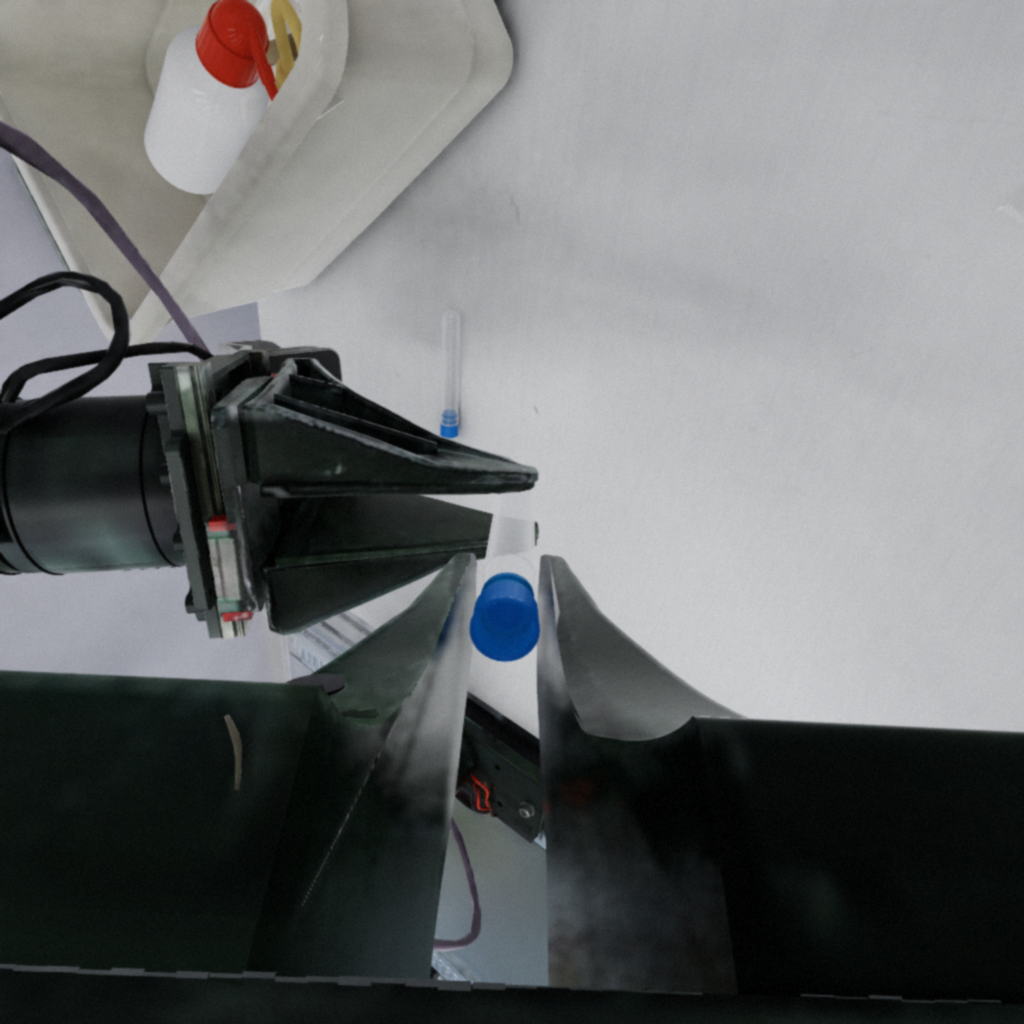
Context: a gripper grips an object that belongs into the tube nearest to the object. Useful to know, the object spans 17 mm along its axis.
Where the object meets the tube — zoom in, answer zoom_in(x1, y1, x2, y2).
zoom_in(440, 520, 600, 680)
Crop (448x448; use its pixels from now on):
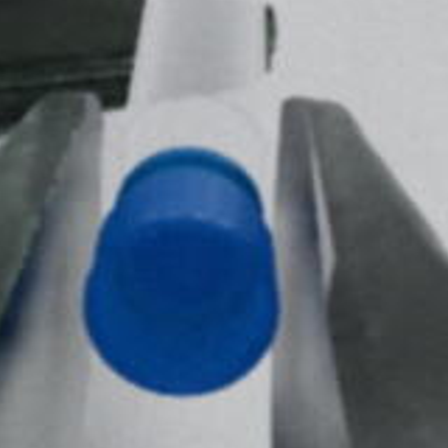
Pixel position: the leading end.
(189, 209)
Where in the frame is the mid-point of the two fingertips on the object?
(198, 77)
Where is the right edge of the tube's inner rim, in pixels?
(262, 167)
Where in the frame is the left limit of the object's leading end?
(115, 202)
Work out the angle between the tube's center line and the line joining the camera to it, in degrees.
25.7
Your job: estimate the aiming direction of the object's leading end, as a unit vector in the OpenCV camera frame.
[0.03, -0.27, 0.96]
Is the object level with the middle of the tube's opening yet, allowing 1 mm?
no
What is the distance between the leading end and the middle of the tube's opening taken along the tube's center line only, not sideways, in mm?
13.4
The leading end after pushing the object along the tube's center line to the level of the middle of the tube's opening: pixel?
(195, 133)
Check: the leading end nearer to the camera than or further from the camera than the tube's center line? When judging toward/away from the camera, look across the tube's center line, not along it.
nearer
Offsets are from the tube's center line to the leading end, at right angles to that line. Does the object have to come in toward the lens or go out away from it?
out
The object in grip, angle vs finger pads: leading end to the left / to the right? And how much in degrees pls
0.5 degrees right
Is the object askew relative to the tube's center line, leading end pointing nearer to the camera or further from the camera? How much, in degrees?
4.3 degrees further
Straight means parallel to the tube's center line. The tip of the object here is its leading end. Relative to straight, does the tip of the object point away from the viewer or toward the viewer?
away
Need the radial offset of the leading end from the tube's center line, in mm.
2.6
